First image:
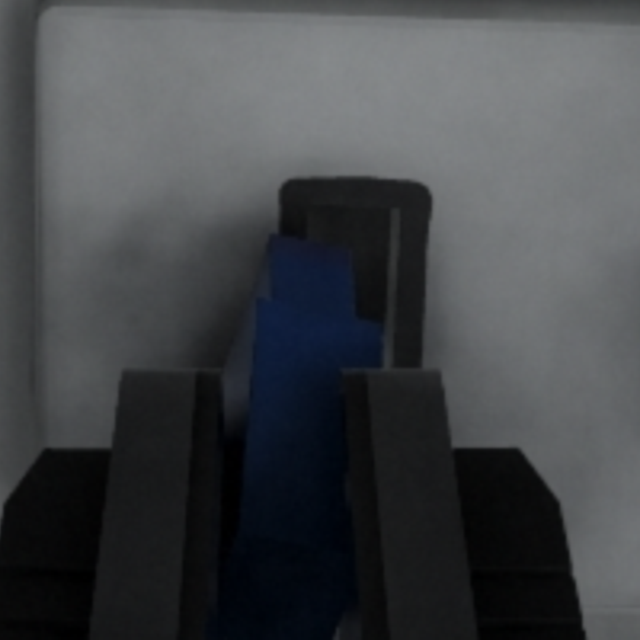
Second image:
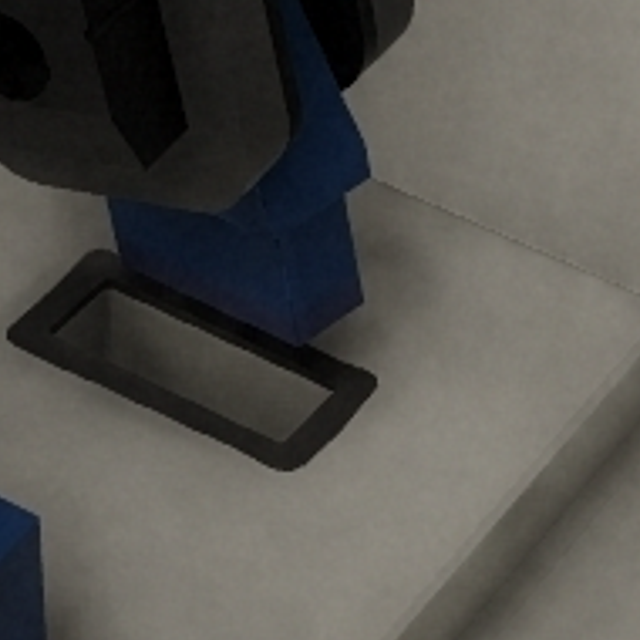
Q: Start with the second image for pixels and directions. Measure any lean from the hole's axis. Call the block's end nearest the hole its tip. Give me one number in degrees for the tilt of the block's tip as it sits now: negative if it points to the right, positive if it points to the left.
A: -12°
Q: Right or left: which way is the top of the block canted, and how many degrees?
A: Left, 12 degrees
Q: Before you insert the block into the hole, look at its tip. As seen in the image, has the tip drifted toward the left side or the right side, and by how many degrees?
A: The right side, 12 degrees
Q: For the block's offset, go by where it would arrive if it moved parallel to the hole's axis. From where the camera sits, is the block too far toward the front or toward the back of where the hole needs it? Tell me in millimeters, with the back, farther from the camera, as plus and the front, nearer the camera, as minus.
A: +4.7 mm
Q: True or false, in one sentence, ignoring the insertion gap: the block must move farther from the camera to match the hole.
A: False, it must not move farther from the camera.
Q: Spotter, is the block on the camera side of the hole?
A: No
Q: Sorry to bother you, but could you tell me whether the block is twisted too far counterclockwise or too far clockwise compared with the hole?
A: Clockwise
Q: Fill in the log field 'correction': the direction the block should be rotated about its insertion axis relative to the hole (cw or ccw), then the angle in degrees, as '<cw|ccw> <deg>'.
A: ccw 13
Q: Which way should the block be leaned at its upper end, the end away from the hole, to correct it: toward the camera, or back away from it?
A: Toward the camera
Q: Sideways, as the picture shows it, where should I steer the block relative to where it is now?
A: Further left
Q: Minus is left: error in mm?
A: 3.0 mm
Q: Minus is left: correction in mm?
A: -3.0 mm
